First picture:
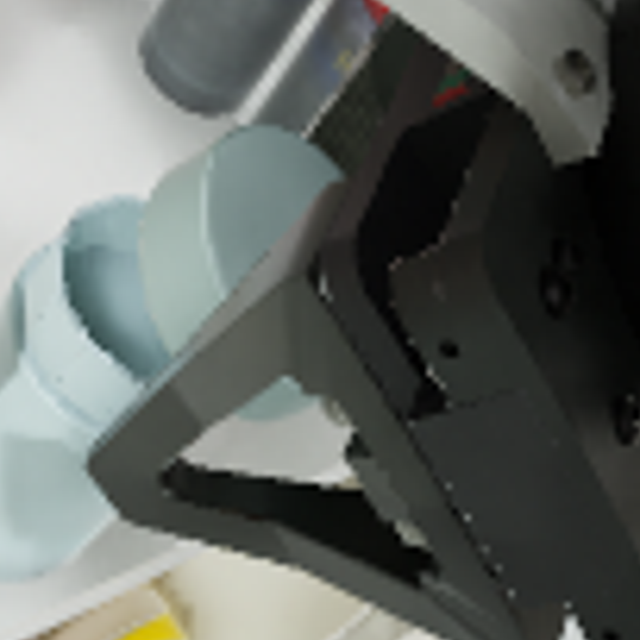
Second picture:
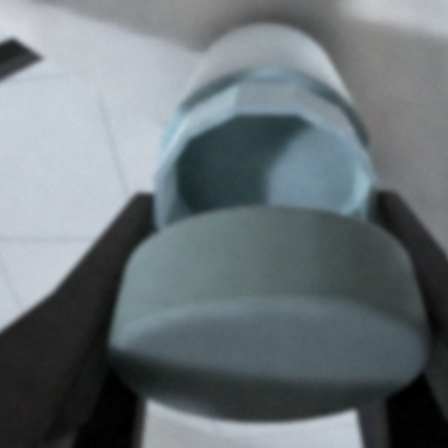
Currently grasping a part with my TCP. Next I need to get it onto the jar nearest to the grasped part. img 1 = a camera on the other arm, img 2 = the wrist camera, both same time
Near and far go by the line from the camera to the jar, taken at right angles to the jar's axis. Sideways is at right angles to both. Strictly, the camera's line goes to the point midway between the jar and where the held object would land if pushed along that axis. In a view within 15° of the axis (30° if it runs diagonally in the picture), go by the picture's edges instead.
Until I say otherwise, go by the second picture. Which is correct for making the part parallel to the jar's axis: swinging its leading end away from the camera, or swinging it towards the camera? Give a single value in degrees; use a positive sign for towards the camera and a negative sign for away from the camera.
-18

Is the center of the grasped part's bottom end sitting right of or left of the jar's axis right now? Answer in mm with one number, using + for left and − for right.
-1

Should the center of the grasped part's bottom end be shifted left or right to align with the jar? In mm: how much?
1 mm left

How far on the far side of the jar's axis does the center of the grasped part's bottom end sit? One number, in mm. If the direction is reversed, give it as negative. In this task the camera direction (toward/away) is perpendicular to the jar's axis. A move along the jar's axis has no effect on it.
10
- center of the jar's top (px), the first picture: (154, 290)
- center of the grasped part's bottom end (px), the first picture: (232, 291)
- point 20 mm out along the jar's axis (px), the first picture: (209, 218)
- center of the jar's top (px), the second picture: (264, 207)
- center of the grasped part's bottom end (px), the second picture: (268, 289)
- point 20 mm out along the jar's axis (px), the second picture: (264, 280)
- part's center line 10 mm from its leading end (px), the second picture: (269, 345)
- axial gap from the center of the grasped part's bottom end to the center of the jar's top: 10 mm
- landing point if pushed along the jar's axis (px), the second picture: (268, 255)
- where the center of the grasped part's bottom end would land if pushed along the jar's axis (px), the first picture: (204, 324)
